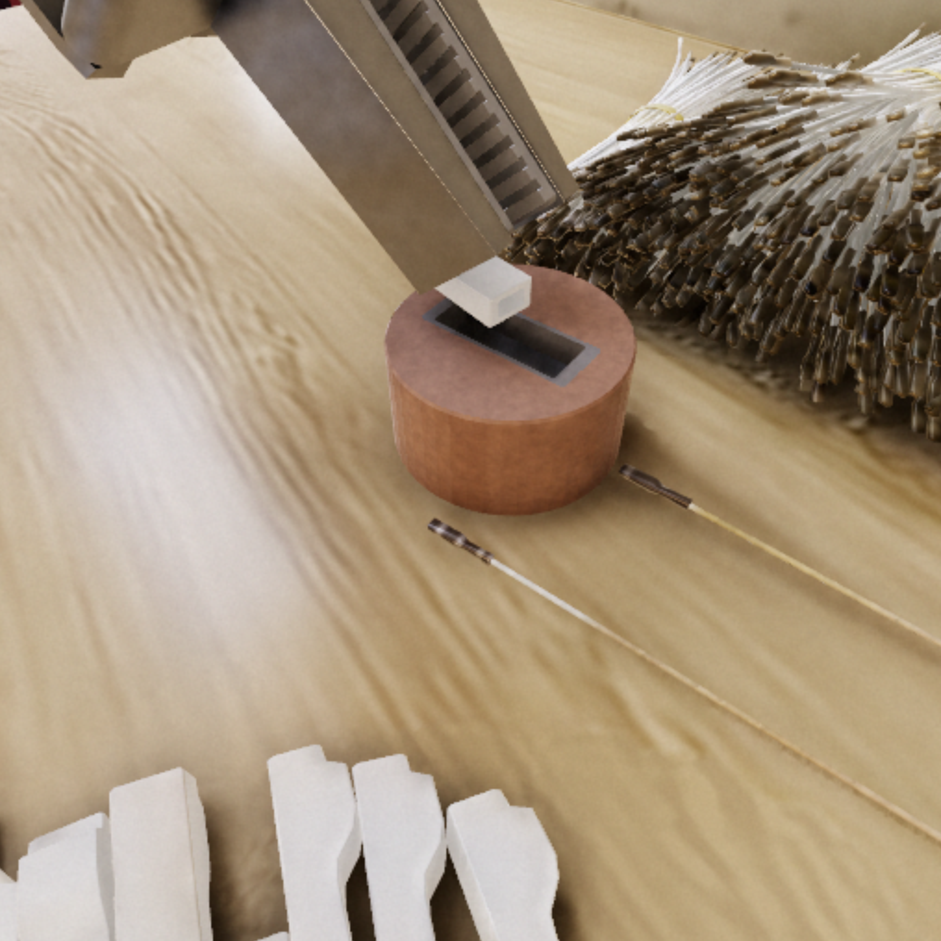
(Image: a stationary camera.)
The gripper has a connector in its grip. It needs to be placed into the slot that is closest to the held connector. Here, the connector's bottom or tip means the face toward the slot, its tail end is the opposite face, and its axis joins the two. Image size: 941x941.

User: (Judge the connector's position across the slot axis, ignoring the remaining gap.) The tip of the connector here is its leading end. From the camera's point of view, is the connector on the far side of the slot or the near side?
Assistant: The far side
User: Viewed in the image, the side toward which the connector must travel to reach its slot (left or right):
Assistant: Right
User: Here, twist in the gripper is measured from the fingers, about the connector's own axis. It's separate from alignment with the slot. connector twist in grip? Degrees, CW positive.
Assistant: +12°
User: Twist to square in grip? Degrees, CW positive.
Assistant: -12°
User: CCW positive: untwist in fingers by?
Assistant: +12°
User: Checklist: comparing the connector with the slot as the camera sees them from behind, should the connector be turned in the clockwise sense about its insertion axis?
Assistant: No
